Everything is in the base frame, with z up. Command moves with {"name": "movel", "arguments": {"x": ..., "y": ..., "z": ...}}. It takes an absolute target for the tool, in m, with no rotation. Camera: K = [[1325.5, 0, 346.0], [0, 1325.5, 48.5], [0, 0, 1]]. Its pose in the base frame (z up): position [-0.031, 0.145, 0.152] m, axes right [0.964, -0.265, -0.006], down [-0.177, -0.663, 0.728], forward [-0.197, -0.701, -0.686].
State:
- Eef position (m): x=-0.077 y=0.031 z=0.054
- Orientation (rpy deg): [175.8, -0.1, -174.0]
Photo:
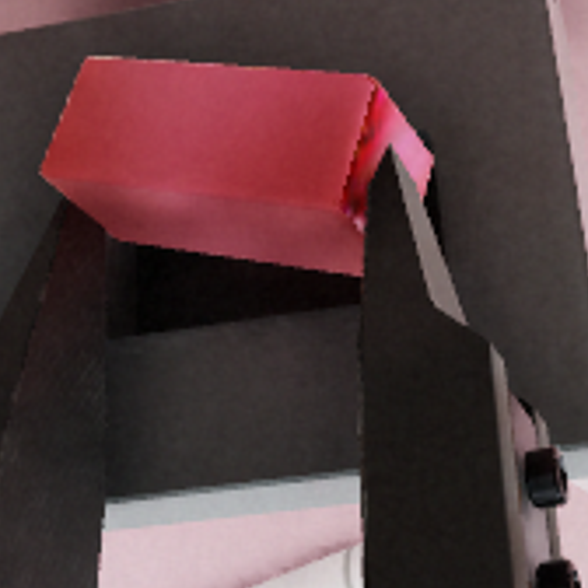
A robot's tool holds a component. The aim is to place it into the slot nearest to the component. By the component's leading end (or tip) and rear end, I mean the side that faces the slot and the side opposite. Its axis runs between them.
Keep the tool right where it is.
{"name": "movel", "arguments": {"x": -0.077, "y": 0.031, "z": 0.054}}
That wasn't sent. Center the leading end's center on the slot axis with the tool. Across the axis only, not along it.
{"name": "movel", "arguments": {"x": -0.080, "y": 0.030, "z": 0.056}}
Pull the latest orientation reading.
[175.8, -0.1, -174.0]
